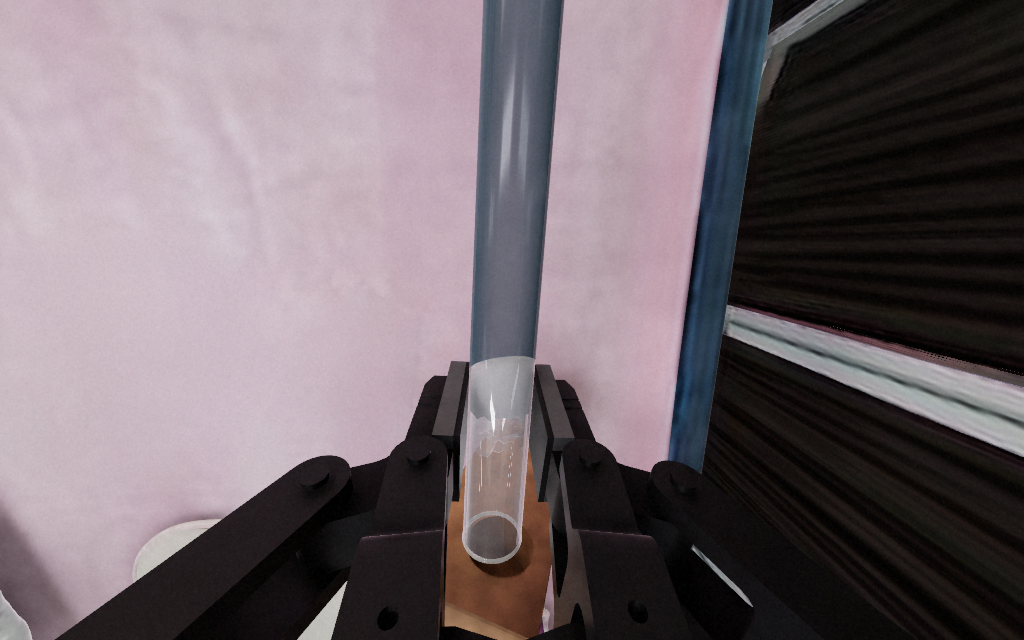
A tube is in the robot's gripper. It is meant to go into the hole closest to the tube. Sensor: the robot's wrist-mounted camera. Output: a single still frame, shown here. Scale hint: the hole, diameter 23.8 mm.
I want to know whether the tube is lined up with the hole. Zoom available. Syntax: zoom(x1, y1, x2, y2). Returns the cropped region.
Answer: zoom(350, 320, 660, 630)
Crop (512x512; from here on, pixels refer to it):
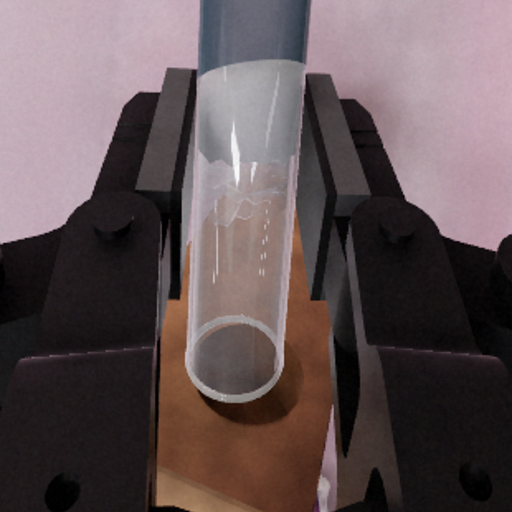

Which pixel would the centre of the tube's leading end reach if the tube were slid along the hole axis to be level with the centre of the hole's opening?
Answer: (233, 366)

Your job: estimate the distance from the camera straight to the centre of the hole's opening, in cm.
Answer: 13.9 cm

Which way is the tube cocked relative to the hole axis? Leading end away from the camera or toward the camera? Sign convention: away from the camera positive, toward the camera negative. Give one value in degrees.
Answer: 0

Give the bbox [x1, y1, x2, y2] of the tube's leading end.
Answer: [185, 320, 283, 405]

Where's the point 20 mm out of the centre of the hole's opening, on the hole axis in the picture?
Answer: (262, 289)

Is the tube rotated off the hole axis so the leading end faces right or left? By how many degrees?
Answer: 5° right

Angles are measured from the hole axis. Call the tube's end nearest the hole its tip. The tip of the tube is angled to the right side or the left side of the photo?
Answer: It is angled to the right side.

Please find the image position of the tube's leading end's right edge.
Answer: (283, 365)

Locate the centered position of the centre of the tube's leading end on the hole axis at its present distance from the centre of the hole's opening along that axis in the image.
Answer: (250, 361)

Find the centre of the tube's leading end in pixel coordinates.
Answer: (234, 358)

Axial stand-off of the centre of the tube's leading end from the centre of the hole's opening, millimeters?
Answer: 2.0 mm

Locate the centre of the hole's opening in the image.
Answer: (248, 369)

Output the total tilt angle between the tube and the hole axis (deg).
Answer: 5
